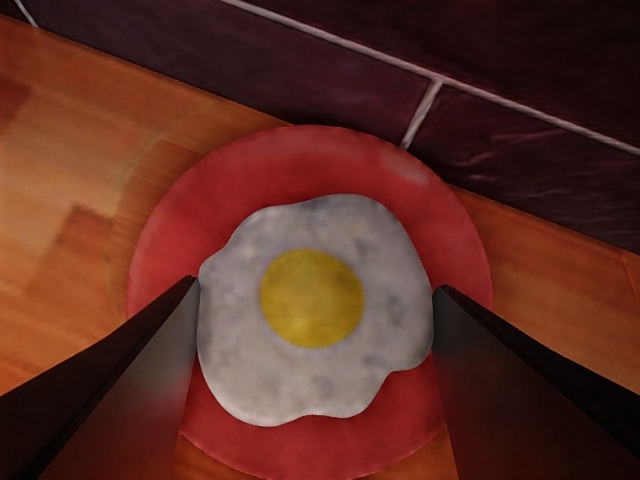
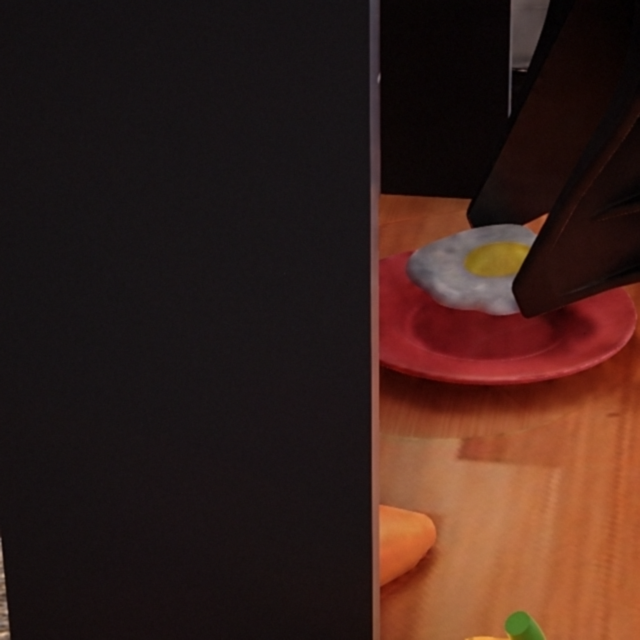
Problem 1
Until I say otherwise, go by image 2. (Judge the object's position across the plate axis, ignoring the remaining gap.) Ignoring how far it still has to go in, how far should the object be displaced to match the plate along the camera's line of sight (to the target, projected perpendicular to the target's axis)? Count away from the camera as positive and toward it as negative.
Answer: +0.7 mm
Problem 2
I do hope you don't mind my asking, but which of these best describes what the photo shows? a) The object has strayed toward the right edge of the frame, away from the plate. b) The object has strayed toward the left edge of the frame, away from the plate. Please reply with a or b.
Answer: a
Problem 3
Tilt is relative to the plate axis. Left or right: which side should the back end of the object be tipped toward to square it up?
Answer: Right
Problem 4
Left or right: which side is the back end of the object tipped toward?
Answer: Left
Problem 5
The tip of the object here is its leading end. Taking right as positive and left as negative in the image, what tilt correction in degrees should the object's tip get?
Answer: -4°
